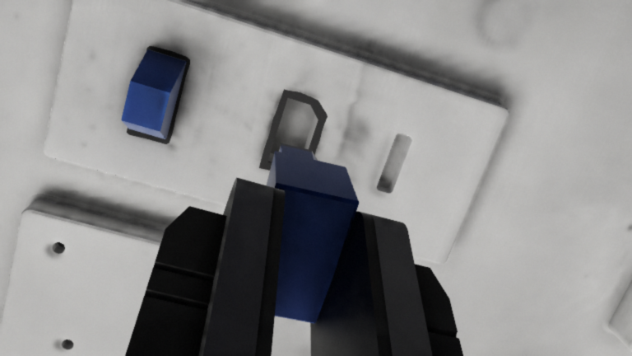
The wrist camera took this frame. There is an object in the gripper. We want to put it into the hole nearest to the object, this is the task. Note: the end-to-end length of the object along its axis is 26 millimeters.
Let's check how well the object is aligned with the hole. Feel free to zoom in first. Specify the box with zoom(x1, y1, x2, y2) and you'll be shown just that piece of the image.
zoom(190, 40, 430, 280)
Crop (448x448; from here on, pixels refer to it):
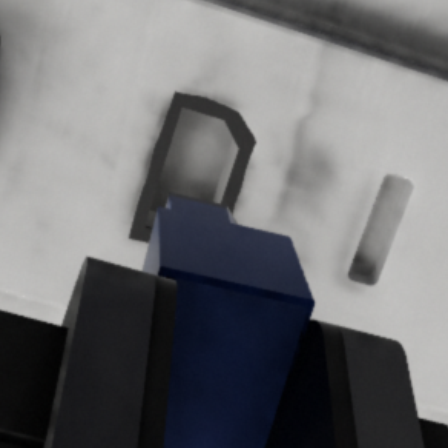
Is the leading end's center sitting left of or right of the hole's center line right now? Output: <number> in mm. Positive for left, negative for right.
+2.4
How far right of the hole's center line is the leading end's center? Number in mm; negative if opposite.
-2.4
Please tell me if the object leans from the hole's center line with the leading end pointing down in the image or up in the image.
Up
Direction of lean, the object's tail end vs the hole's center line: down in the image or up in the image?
Down
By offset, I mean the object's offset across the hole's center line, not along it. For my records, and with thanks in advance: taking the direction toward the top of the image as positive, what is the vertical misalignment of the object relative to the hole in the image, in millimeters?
+1.7 mm
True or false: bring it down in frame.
True
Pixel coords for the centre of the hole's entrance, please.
[195, 177]
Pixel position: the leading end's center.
[191, 284]
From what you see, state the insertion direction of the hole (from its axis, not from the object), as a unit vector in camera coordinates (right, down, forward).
[-0.08, -0.31, 0.95]
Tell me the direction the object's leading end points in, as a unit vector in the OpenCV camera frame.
[-0.07, -0.35, 0.93]
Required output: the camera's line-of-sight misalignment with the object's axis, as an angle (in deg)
22°
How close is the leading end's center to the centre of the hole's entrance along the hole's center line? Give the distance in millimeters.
Can't tell exactly when looking along the axis: probably 39 to 56 mm. A side view would help.
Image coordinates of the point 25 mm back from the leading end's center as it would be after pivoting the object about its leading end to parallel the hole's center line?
[204, 392]
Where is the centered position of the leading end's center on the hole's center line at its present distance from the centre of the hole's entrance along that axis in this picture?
[215, 299]
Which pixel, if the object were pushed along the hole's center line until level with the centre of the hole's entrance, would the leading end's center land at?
[178, 166]
